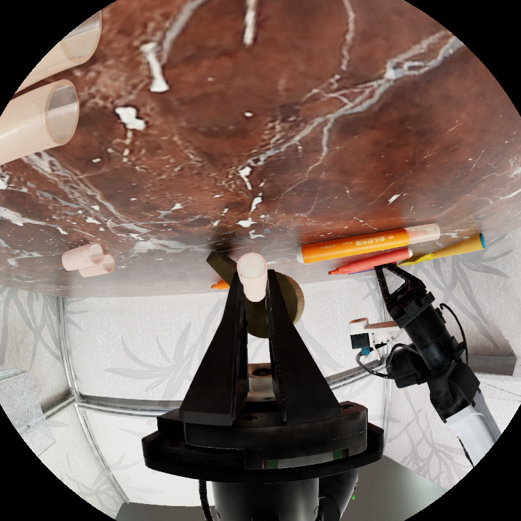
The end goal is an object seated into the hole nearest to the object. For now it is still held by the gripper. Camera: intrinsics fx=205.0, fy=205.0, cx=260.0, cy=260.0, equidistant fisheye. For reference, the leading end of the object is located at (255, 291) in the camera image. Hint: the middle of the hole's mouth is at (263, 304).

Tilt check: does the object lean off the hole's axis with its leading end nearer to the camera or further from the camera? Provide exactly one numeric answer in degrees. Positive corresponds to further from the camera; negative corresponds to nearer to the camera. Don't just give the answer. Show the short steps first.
Leading end at (255, 291)
30 mm back along its center line: (252, 270)
If it were straight, that would be at (231, 289)
The difference has a component of 18.2 px nearer to the camera
At about 1.81 px/mm, that's 18.2 / 1.81 = 10.1 mm
Its back end leans asin(10.1 / 30) = 20° that way, so its leading end points further from the camera
So: 20

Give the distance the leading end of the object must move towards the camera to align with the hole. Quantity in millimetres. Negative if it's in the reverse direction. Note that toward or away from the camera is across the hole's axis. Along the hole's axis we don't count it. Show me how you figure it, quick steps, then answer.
Leading end at (255, 291), hole at (263, 304)
Gap along the axis ≈ 9.3 mm
Pushed straight in, it lands at (260, 291)
Its miss has a component of 2.0 px further from the camera
Scale that way ≈ 1.4 px/mm
Offset = 2.0 / 1.4 = 1.4 mm
So: 1.4

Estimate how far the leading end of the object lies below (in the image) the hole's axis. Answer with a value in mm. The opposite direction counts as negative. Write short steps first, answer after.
Leading end at (255, 291), hole at (263, 304)
Gap along the axis ≈ 9.3 mm
Pushed straight in, it lands at (260, 291)
Its miss has a component of 13.2 px toward the top of the picture
Scale that way ≈ 1.49 px/mm
Offset = 13.2 / 1.49 = 8.9 mm
So: -8.9

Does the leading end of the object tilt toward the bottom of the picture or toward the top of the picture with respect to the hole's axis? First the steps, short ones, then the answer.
Leading end at (255, 291)
30 mm back along its center line: (252, 270)
If it were straight, that would be at (231, 289)
The difference has a component of 18.3 px toward the top of the picture
At about 2.01 px/mm, that's 18.3 / 2.01 = 9.1 mm
Its back end leans asin(9.1 / 30) = 18° that way, so its leading end points toward the bottom of the picture
So: down

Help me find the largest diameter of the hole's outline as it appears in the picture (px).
23 px

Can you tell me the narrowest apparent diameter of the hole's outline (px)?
21 px

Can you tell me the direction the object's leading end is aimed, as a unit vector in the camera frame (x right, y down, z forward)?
[0.03, 0.47, 0.88]

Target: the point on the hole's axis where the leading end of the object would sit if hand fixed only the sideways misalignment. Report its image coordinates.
(258, 305)
